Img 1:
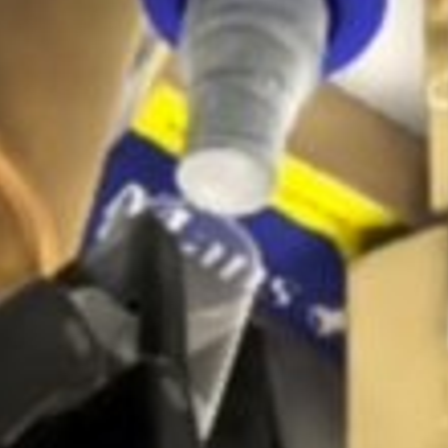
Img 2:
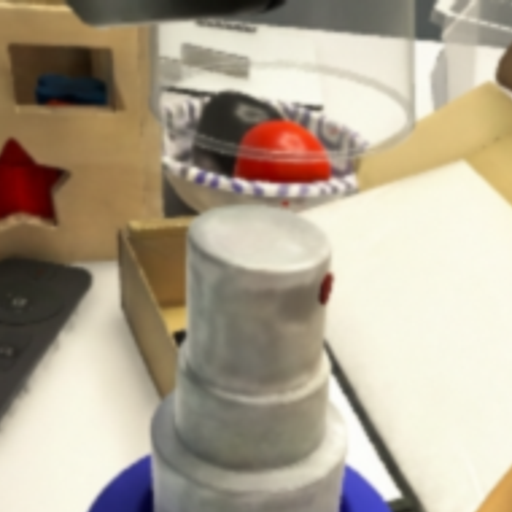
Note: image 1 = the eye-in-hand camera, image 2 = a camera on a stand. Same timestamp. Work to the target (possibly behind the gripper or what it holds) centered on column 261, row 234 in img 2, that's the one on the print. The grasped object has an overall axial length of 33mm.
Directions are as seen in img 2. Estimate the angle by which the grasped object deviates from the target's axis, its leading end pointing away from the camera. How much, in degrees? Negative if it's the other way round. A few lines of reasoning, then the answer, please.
If it were straight, the grasped object would be seen about 71° from end-on
It's seen about 70° from end-on
Its rear end leans 71 - 70 = 1° closer to the camera, so its leading end points farther from the camera
Answer: 1
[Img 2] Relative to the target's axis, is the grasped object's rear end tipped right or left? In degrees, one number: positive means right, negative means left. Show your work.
Leading end at (286, 110)
10 mm back along its center line: (285, 7)
If it were straight, that would be at (293, 8)
The difference has a component of 7.6 px left
At about 10.46 px/mm, that's 7.6 / 10.46 = 0.7 mm
Its rear end leans asin(0.7 / 10) = 4° that way, so its leading end points right
Answer: -4
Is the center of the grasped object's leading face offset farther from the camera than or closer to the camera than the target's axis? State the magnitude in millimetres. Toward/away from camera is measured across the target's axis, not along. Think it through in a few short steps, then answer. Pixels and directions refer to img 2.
Img 2: leading end at (286, 110), target at (261, 234)
Img 1: leading end at (178, 257), target at (225, 182)
Let g be the gap along the axis, d the offset away from img 2's camera, and s the offset to the right in img 2
s ≈ 2.0 mm
In img 2 it looks 13.1 mm out along the axis: 0.9 g + 0.44 d = 13.1
In img 1 it looks -5.2 mm across the axis (right is positive): 0.99 d - 0.11 s = -5.2
Solving: g = 17.0 mm, d = -5.0 mm
Answer: closer, 5.0 mm
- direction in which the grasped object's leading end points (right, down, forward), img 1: [0.21, -0.70, 0.68]
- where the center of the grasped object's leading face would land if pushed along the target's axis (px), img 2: (276, 255)
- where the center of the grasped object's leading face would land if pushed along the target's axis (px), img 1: (195, 182)
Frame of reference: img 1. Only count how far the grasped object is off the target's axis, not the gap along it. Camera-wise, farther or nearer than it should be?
Farther
